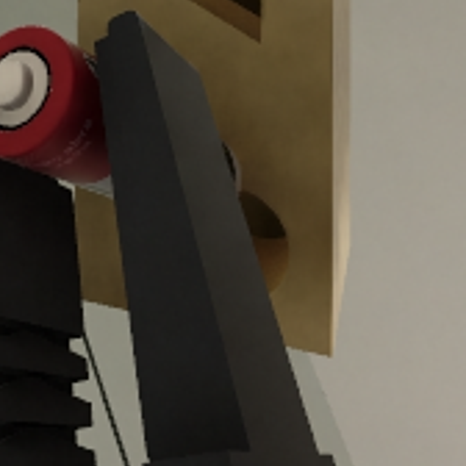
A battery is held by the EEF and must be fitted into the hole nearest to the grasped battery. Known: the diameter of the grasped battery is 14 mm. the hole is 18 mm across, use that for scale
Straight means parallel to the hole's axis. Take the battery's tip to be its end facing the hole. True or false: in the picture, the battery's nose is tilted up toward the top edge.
False

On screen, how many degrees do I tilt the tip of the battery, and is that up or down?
23°, up

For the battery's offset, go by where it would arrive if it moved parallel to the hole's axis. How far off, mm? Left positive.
4 mm

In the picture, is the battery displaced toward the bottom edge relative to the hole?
No

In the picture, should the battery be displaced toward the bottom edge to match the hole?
Yes

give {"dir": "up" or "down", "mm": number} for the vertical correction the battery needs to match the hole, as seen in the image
{"dir": "down", "mm": 11}

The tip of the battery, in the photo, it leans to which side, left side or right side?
right

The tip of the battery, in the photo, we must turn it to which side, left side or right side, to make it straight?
left

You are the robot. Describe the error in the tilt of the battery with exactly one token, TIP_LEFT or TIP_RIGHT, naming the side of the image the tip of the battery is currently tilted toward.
TIP_RIGHT
